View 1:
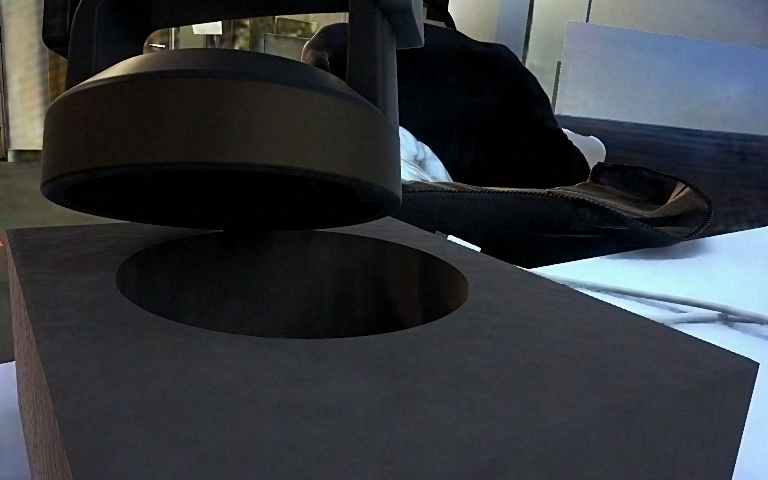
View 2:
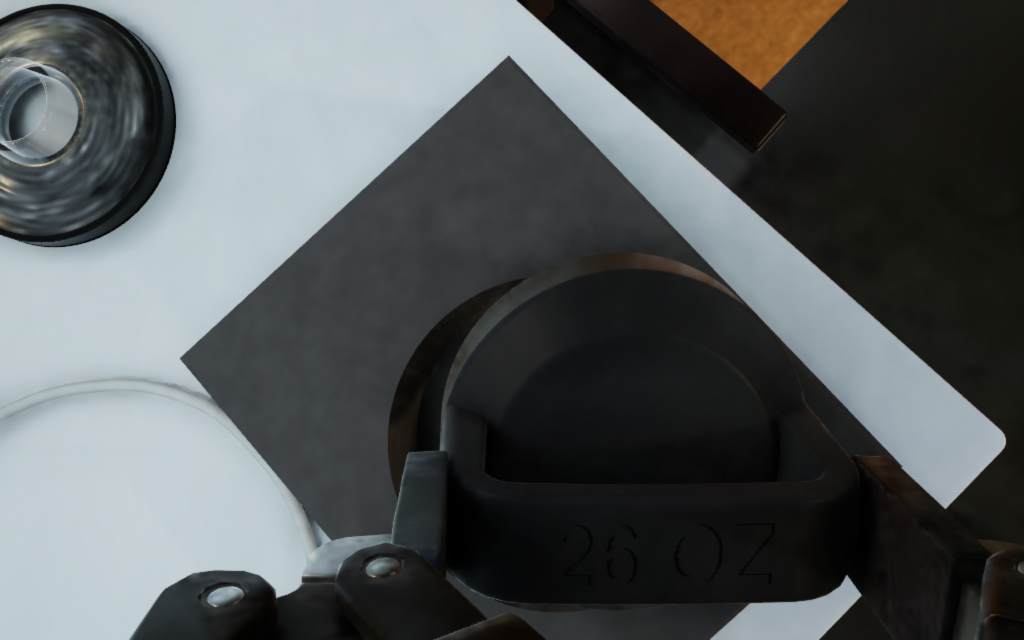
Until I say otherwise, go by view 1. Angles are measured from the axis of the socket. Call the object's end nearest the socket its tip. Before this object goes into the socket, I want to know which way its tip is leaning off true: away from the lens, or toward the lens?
Toward the lens

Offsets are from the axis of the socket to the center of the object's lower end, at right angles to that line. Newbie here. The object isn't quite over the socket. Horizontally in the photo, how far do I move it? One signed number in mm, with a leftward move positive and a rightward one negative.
-15.6 mm

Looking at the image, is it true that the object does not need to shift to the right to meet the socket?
No
